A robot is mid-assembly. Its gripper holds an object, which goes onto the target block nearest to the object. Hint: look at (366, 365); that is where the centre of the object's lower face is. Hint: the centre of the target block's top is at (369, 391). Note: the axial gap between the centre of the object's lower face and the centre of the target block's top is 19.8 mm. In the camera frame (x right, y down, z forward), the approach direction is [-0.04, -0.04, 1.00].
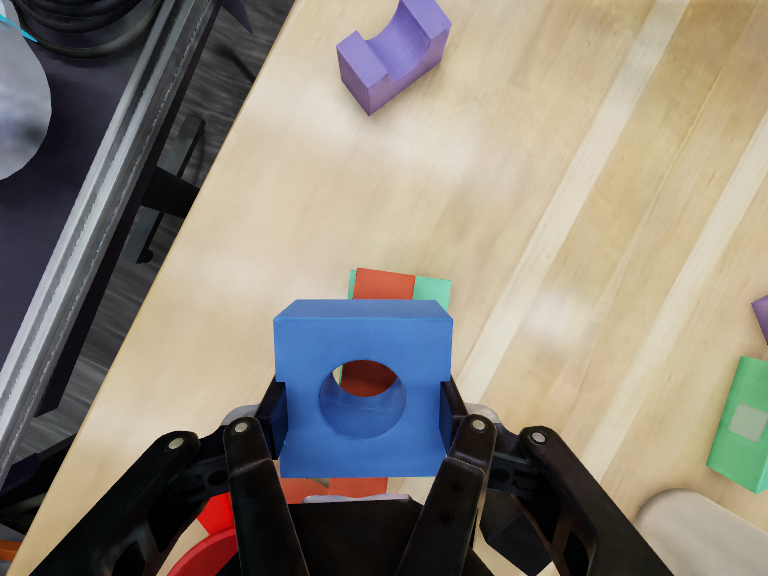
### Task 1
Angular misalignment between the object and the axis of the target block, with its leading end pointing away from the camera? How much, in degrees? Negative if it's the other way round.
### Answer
-8
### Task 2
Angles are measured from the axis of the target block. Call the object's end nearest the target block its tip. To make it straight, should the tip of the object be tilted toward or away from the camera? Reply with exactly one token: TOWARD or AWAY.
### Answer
AWAY
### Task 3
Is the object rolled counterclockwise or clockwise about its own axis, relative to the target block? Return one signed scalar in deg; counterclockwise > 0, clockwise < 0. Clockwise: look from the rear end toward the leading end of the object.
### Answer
+7
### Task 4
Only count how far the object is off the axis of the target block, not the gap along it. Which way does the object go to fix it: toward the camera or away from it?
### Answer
Away from the camera, 21.7 mm.
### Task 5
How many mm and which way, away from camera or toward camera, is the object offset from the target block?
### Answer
21.7 mm toward the camera.
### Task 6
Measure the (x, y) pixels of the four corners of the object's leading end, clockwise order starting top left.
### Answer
(295, 298), (436, 299), (431, 427), (299, 428)
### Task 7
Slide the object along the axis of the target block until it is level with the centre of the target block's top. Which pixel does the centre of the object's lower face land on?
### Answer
(366, 356)
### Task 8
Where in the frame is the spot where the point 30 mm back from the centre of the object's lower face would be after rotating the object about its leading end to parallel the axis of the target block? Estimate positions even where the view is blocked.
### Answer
(365, 384)
